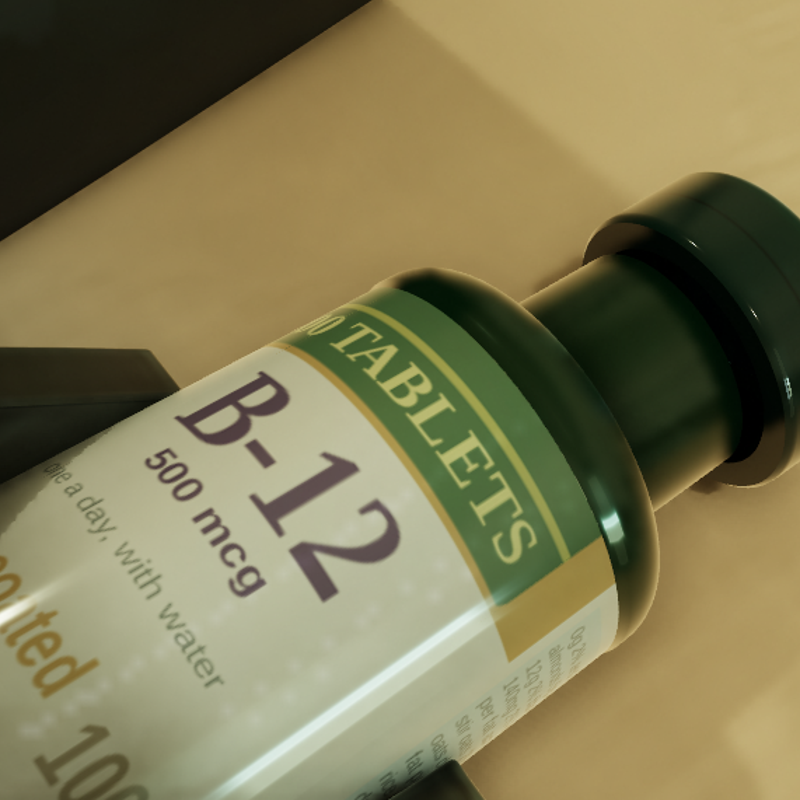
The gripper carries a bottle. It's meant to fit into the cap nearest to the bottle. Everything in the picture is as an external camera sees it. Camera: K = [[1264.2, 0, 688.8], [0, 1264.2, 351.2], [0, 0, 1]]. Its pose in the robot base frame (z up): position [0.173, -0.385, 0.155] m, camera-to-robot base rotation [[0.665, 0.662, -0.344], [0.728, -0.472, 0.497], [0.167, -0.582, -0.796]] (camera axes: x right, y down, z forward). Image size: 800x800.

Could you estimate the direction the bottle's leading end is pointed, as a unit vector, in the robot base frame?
[-0.01, 1.00, -0.02]
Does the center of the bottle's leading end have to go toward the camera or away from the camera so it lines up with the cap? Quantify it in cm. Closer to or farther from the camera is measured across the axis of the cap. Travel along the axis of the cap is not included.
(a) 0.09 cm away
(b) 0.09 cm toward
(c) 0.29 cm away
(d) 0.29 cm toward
d
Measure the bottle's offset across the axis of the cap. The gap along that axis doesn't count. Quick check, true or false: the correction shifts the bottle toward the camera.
True
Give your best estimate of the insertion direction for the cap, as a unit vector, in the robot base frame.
[0.00, 1.00, 0.00]
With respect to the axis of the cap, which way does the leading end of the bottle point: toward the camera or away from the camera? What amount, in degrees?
away, 1 degree
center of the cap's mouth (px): [676, 358]
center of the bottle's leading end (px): [657, 362]
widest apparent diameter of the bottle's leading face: 239 px
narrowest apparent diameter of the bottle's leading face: 117 px
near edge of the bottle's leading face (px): [710, 327]
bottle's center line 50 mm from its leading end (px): [319, 579]
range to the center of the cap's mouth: 16.1 cm
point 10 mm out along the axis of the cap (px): [617, 397]
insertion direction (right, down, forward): [0.73, -0.47, 0.50]
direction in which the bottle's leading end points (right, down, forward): [0.72, -0.47, 0.51]
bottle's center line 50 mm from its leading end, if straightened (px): [317, 579]
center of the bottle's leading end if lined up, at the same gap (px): [670, 362]
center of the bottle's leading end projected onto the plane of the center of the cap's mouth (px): [663, 357]
